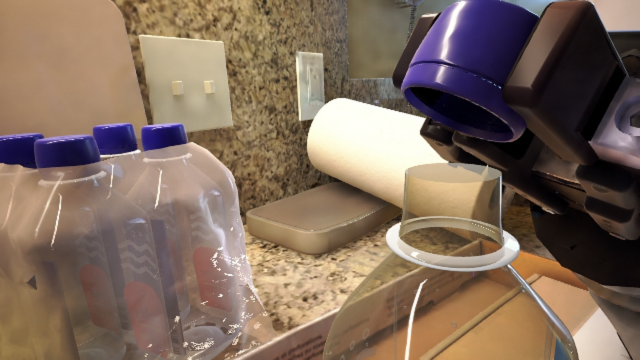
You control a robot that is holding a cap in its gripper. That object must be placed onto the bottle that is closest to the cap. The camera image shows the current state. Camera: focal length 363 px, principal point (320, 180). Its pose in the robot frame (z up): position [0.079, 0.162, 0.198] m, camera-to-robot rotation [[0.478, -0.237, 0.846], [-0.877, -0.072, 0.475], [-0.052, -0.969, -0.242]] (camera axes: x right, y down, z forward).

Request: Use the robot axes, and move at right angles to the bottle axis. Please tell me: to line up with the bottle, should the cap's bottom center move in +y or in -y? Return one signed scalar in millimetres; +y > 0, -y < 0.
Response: 0.9
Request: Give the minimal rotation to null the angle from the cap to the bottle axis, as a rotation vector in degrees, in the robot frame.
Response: [-22, -23, 0]
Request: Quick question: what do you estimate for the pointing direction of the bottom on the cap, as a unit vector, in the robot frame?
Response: [-0.39, 0.36, -0.85]
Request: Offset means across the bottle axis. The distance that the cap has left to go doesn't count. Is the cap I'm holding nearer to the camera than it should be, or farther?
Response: It's nearer than it should be.
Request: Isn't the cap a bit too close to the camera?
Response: Yes
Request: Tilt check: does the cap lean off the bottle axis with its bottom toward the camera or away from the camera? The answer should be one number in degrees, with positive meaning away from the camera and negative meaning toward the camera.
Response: -21
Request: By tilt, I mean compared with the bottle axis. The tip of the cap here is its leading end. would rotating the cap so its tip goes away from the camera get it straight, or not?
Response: yes
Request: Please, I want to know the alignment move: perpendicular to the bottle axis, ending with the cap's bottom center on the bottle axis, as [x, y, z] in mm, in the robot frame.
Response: [2.6, 0.9, 0.0]
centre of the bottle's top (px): (451, 171)
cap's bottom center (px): (455, 115)
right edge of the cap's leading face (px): (518, 140)
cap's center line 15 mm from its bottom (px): (485, 58)
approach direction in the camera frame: [0.05, 0.97, 0.24]
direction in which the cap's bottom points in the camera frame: [-0.46, 0.89, 0.05]
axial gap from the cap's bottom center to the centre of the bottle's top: 14.4 mm
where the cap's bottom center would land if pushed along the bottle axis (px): (453, 173)
